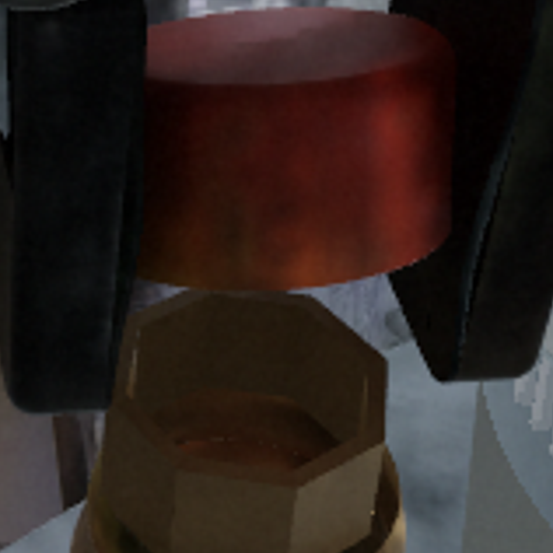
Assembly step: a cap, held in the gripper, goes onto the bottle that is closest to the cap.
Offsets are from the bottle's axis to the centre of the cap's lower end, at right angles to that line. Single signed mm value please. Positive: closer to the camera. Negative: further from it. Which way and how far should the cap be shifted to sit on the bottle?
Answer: 1

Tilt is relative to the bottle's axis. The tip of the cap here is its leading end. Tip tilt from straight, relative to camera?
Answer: 21° toward the camera.

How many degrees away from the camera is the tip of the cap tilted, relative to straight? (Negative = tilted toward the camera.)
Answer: -21°

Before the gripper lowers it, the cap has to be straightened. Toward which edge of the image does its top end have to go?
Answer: Right

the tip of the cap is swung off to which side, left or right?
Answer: right
